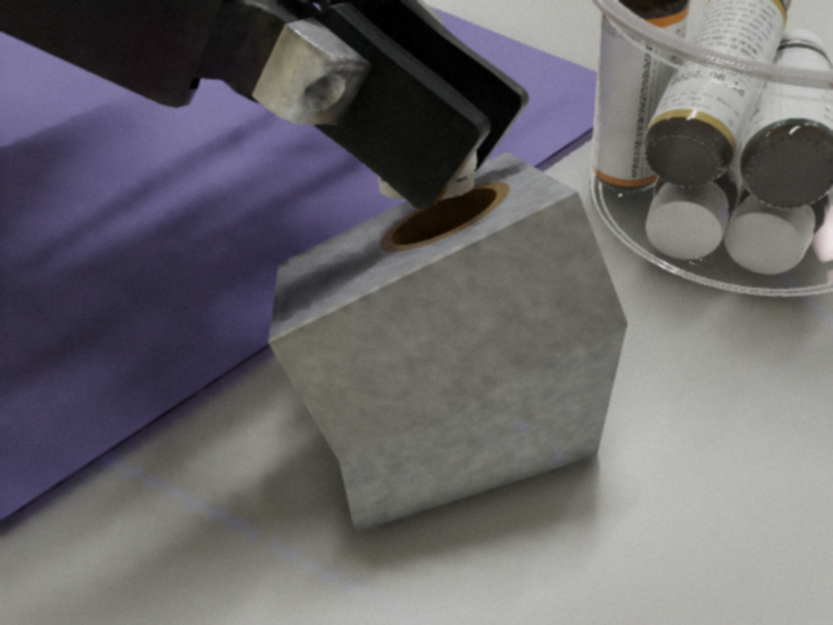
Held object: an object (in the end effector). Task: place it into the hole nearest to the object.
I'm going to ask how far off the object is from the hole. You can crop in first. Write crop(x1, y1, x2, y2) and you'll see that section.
crop(340, 100, 550, 310)
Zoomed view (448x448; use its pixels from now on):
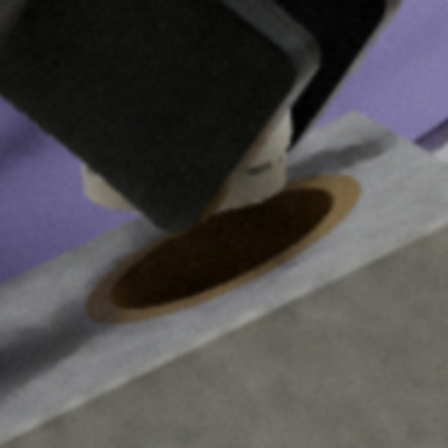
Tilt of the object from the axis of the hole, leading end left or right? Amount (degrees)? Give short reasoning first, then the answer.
Leading end at (185, 186)
10 mm back along its center line: (180, 88)
If it were straight, that would be at (144, 96)
The difference has a component of 36.5 px right
At about 10.02 px/mm, that's 36.5 / 10.02 = 3.6 mm
Its tail end leans asin(3.6 / 10) = 21° that way, so its leading end points left
So: Left, 21 deg
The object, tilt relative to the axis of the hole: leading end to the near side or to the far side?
Far side
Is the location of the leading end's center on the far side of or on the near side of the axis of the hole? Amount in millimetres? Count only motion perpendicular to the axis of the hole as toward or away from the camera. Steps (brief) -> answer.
Leading end at (185, 186), hole at (220, 246)
Gap along the axis ≈ 5.5 mm
Pushed straight in, it lands at (206, 233)
Its miss has a component of 17.5 px to the far side
Scale that way ≈ 2.6 px/mm
Offset = 17.5 / 2.6 = 6.7 mm
So: Far side, 6.7 mm
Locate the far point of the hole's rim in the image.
(207, 218)
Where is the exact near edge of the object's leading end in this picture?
(195, 214)
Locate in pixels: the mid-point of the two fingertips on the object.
(303, 107)
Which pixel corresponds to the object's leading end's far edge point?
(175, 161)
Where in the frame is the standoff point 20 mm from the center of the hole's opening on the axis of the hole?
(135, 61)
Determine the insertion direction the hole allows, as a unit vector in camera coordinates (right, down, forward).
[0.42, 0.83, 0.36]
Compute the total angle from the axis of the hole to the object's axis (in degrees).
22 deg
